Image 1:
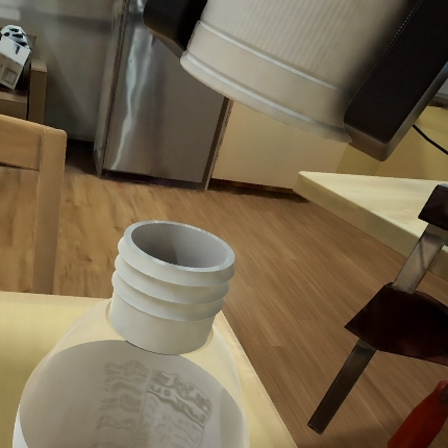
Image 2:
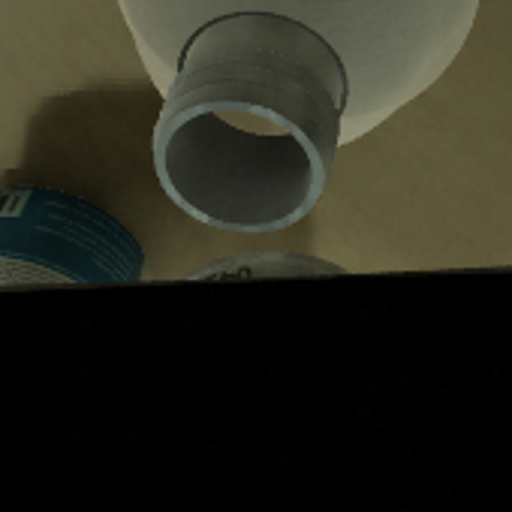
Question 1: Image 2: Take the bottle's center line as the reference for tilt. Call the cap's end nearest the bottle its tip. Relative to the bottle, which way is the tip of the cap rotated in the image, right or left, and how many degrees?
Left, 11 degrees

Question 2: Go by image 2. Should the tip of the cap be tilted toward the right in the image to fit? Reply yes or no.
yes

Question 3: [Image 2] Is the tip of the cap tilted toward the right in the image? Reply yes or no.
no

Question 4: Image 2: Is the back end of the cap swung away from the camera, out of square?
No

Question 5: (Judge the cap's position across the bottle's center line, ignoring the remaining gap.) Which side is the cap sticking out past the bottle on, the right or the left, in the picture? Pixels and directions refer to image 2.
right

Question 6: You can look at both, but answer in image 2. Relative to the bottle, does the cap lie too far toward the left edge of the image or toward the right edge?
It lies too far toward the right edge.
